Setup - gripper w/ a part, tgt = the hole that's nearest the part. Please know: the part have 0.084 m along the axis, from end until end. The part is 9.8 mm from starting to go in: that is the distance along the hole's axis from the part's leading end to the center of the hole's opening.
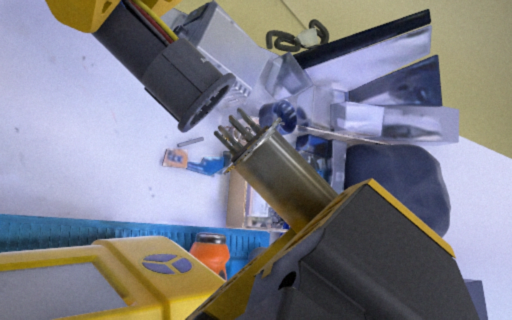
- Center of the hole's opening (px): [209, 105]
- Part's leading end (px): [226, 119]
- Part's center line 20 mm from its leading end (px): [265, 159]
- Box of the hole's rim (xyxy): [190, 85, 228, 125]
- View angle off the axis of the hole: 82°
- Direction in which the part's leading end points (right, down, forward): [-0.70, -0.72, -0.04]
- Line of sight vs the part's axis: 86°
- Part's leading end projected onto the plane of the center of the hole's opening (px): [207, 100]
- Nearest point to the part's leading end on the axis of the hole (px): [227, 123]
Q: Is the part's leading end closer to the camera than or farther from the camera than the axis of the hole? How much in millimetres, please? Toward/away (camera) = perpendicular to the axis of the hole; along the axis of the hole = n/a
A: Can't tell exactly from this view: probably between 18.0 mm closer and 6.0 mm closer. A closer look or another angle would help.
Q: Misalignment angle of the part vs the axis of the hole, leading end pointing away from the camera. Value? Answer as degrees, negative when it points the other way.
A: -1
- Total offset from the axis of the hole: 12.2 mm
